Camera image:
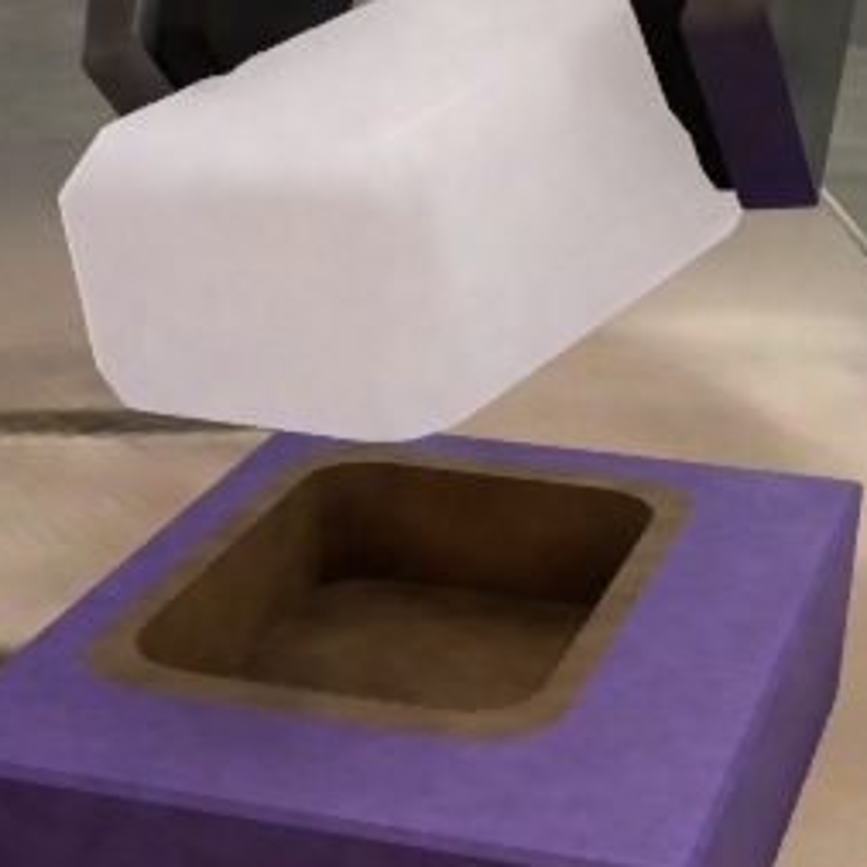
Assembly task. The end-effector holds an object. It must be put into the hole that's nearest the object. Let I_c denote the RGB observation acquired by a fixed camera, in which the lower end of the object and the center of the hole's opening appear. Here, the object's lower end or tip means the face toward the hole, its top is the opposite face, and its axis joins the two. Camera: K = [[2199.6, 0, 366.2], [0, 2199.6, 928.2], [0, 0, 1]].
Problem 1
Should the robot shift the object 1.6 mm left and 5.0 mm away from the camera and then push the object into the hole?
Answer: Not yet. Tilt the object's top 9° right and 4° away from the camera, pivoting on its lower end. Roll it 17° counterclockwise, as seen from its top. Then make that move, and guide it straight in.
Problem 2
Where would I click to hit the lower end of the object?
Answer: (440, 318)
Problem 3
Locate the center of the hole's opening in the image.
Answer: (411, 570)
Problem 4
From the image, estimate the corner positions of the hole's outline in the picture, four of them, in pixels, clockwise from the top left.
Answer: (106, 659), (327, 455), (668, 495), (521, 722)
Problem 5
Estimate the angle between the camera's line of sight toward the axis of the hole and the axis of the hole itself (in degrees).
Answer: 68°
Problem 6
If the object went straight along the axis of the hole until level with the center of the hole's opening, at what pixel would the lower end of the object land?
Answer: (434, 599)
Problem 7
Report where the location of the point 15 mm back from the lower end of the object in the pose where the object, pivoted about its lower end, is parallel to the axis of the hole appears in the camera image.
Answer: (445, 62)
